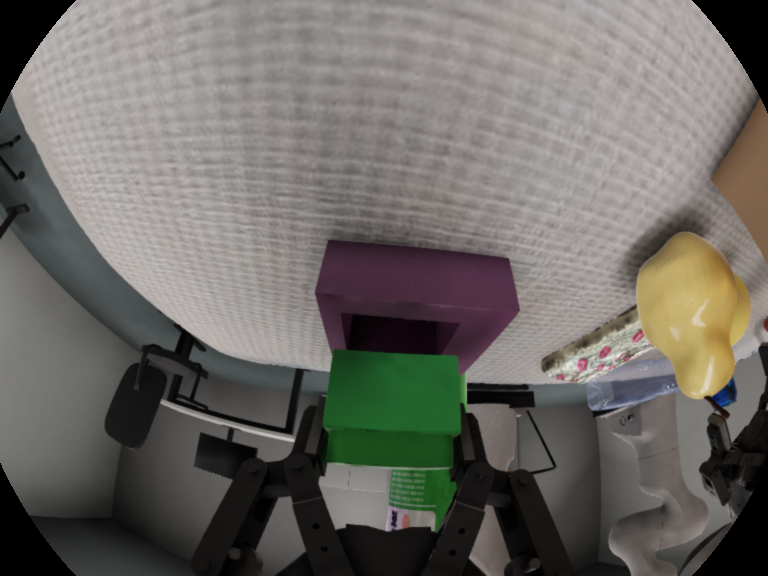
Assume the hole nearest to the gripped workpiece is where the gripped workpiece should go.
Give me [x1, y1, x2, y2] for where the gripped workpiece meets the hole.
[310, 270, 540, 500]
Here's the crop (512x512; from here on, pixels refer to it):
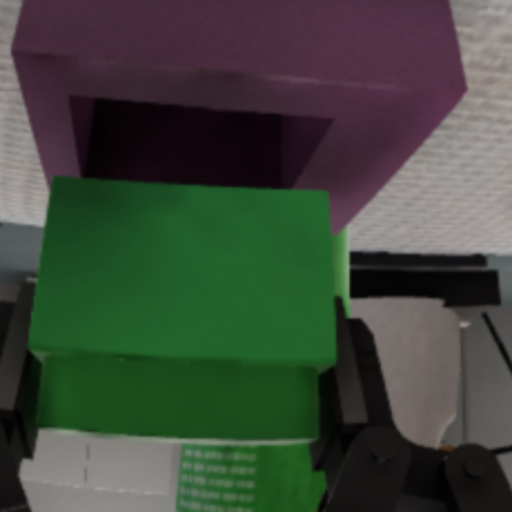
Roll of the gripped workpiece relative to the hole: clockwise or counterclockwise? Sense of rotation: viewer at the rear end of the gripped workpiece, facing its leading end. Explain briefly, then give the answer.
Across its leading end, its midline runs from (66, 223) to (301, 236)
Matched to the hole, that would run from (65, 222) to (300, 238)
So it's rolled about 2° counterclockwise
=> counterclockwise
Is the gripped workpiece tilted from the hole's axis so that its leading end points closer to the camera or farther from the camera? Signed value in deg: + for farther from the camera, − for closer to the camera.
3
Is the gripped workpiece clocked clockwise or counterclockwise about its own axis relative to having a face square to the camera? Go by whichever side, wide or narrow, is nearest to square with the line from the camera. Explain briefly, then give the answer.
Across its leading end, its midline runs from (66, 223) to (301, 236)
Square to the camera, that would run from (66, 225) to (302, 235)
So it's rolled about 2° clockwise
=> clockwise
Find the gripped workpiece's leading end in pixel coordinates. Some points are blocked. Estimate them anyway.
(184, 232)
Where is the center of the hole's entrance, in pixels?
(191, 160)
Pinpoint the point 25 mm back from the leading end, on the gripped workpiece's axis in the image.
(179, 327)
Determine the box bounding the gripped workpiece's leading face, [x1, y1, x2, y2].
[51, 175, 328, 270]
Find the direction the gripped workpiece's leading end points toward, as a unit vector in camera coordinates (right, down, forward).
[0.06, -0.79, 0.61]
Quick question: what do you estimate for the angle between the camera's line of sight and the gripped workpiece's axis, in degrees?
69
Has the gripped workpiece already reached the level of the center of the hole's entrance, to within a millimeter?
no
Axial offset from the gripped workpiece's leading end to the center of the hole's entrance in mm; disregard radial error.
20.6 mm
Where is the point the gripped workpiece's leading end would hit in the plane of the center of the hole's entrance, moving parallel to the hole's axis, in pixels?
(189, 159)
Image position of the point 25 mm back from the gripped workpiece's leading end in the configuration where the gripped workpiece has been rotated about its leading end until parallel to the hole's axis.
(177, 328)
